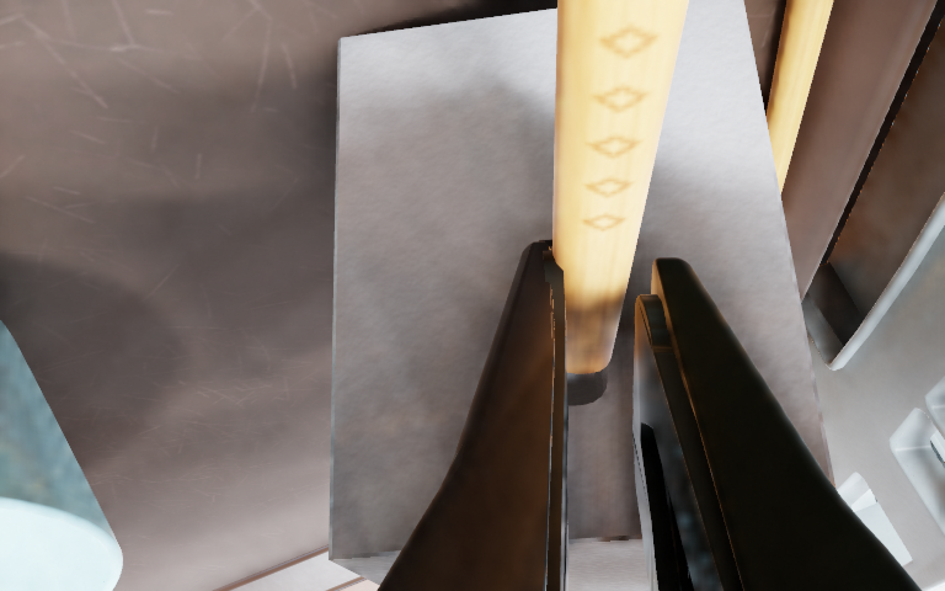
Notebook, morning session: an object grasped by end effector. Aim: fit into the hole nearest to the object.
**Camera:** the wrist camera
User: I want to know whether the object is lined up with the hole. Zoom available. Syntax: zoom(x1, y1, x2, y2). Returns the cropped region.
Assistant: zoom(480, 250, 660, 430)
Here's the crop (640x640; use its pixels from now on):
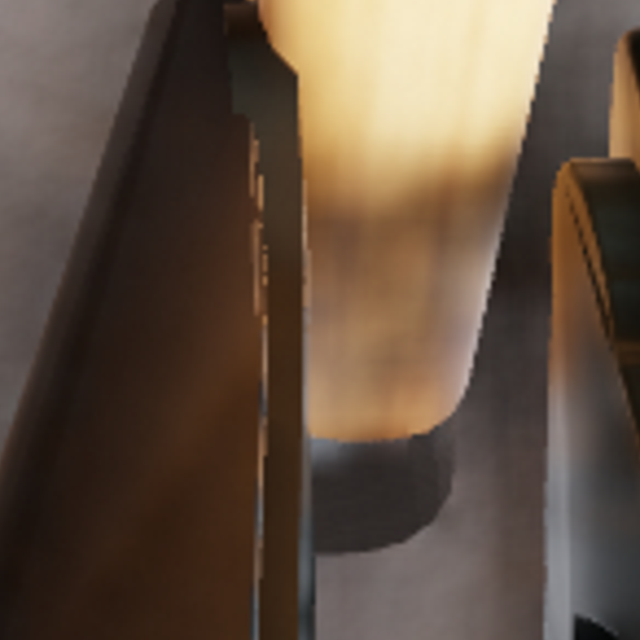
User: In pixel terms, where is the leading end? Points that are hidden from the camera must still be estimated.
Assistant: [359, 352]
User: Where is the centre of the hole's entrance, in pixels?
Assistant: [334, 438]
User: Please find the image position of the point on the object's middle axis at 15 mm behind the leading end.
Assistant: [380, 178]
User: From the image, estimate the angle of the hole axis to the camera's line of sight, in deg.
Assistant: 18.8 degrees
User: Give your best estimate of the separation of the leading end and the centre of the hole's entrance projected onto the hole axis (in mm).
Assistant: 2.7 mm
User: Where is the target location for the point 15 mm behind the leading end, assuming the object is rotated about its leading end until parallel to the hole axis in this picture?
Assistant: [330, 177]
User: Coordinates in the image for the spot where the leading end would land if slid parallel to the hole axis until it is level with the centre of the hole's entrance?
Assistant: [364, 379]
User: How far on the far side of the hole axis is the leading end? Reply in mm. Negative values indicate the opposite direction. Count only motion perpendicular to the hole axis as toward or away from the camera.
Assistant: 1.9
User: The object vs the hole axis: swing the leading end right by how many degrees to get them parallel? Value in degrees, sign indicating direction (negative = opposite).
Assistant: 5.4
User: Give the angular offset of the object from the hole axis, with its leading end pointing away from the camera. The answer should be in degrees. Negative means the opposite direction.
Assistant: 1.1
